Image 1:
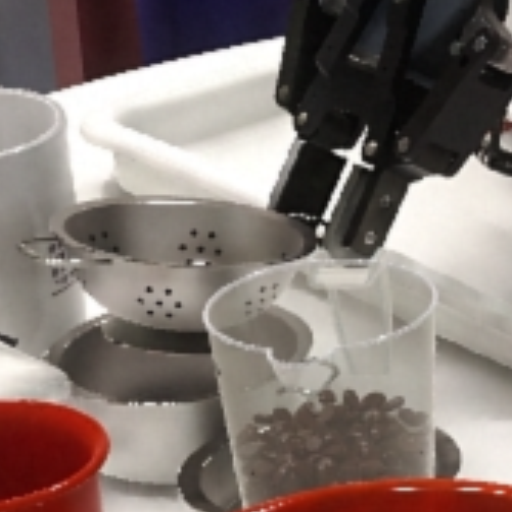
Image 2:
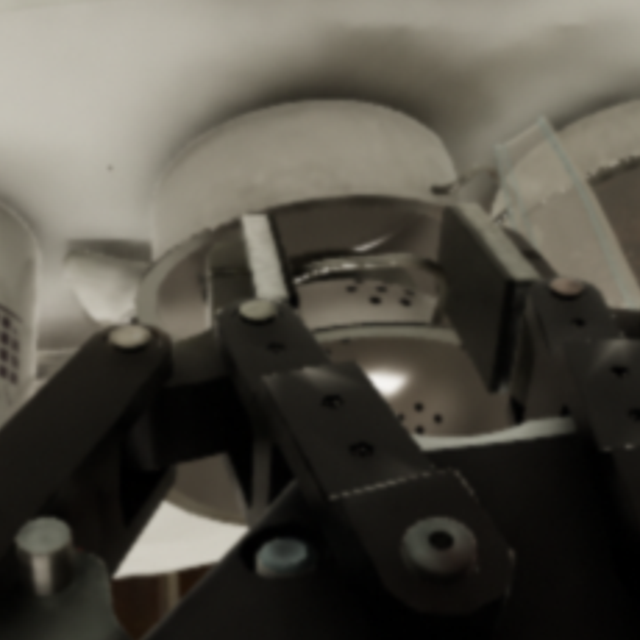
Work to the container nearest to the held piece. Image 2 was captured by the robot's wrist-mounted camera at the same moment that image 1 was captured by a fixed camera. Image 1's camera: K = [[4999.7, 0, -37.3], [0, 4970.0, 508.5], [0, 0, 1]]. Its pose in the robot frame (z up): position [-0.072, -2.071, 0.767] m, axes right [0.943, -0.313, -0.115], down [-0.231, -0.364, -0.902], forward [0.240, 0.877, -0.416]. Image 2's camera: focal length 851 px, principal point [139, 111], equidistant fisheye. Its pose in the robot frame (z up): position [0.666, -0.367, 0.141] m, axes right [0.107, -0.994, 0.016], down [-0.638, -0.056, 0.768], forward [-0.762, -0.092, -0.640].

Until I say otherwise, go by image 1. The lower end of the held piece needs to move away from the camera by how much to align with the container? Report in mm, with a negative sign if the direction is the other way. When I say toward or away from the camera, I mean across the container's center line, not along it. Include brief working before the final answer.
Image 1: leading end at [176, 334], container at [178, 349]
Image 2: leading end at [317, 317], container at [318, 299]
Let g be the gap along the axis, d the offset away from image 1's camera, and s the offset to the right in image 1
s ≈ -0.3 mm
In image 1 it looks 5.4 mm out along the axis: 0.92 g + 0.39 d = 5.4
In image 2 it looks -0.8 mm across the axis (right is positive): -0.79 d + 0.62 s = -0.8
Solving: g = 5.5 mm, d = 0.8 mm
Answer: -0.8
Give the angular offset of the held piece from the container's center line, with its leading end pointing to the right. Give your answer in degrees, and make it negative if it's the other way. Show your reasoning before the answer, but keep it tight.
Leading end at [176, 334]
30 mm back along its center line: [181, 257]
If it were straight, that would be at [168, 260]
The difference has a component of 13.1 px to the right
At about 2.7 px/mm, that's 13.1 / 2.7 = 4.9 mm
Its tail end leans asin(4.9 / 30) = 9° that way, so its leading end points to the left
Answer: -9
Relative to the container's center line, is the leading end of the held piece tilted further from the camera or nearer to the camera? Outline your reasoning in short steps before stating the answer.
If it were straight, the held piece would be seen about 67° from end-on
It's seen about 74° from end-on
Its tail end leans 74 - 67 = 7° further from the camera, so its leading end points nearer to the camera
Answer: Nearer
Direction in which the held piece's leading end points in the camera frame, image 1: [-0.05, 0.95, 0.31]
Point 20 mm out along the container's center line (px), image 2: [327, 366]
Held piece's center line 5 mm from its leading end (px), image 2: [319, 332]
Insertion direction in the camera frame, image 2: [-0.02, -0.77, 0.64]
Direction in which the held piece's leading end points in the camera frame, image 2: [0.02, -0.63, 0.78]
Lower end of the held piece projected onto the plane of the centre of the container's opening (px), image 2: [315, 299]
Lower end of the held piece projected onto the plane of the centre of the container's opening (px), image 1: [177, 348]
